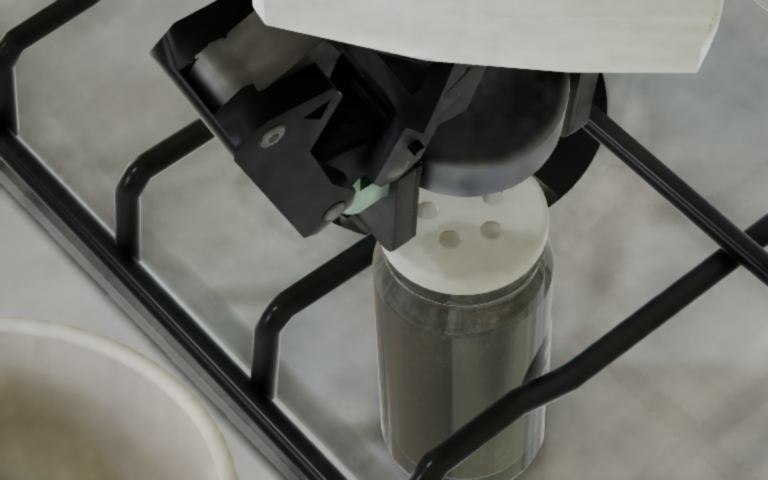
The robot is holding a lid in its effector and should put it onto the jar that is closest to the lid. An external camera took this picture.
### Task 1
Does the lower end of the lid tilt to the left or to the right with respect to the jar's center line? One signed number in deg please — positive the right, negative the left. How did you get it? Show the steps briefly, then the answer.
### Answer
Lower end at (462, 109)
10 mm back along its center line: (466, 86)
If it were straight, that would be at (462, 79)
The difference has a component of 3.5 px to the right
At about 4.7 px/mm, that's 3.5 / 4.7 = 0.7 mm
Its top leans asin(0.7 / 10) = 4° that way, so its lower end points to the left
Answer: -4

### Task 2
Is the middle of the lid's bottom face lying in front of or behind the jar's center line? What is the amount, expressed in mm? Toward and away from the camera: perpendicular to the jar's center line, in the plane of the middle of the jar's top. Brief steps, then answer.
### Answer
Lower end at (462, 109), jar at (462, 211)
Gap along the axis ≈ 36.5 mm
Pushed straight on, it lands at (463, 210)
Its miss has a component of 1.2 px away from the viewer
Scale that way ≈ 3.5 px/mm
Offset = 1.2 / 3.5 = 0.3 mm
Answer: 0.3 mm behind

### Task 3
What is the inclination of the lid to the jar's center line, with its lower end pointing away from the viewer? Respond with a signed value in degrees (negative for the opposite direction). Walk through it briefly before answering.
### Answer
If it were straight, the lid would be seen about 39° from end-on
It's seen about 30° from end-on
Its top leans 39 - 30 = 9° toward the viewer, so its lower end points away from the viewer
Answer: 9
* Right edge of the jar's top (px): (549, 210)
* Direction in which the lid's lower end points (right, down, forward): [-0.04, 0.45, 0.89]
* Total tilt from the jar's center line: 10°
